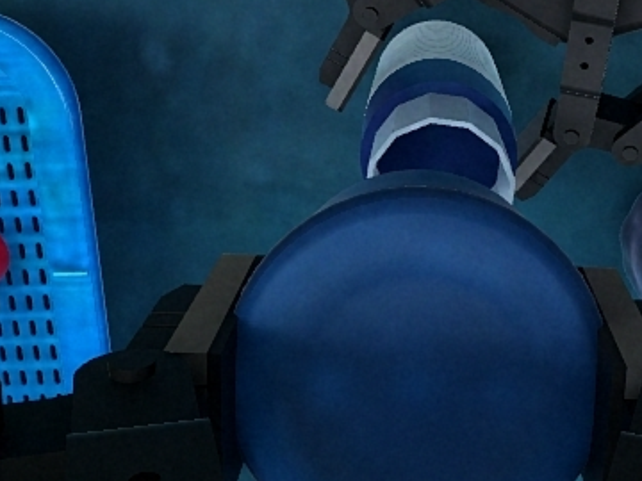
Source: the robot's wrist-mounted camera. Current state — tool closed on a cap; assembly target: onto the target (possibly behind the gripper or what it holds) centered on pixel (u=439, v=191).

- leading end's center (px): (417, 308)
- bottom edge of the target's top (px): (440, 263)
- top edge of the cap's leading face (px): (417, 169)
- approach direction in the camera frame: [-0.01, -0.26, 0.97]
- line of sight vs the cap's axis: 15°
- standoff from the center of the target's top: 102.9 mm
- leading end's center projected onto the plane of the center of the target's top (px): (422, 154)
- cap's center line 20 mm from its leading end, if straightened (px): (416, 362)
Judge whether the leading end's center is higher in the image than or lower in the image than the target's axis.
higher
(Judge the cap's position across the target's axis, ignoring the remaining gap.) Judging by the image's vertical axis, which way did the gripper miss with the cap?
Up
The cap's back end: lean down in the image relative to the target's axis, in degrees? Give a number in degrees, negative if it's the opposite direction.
-7
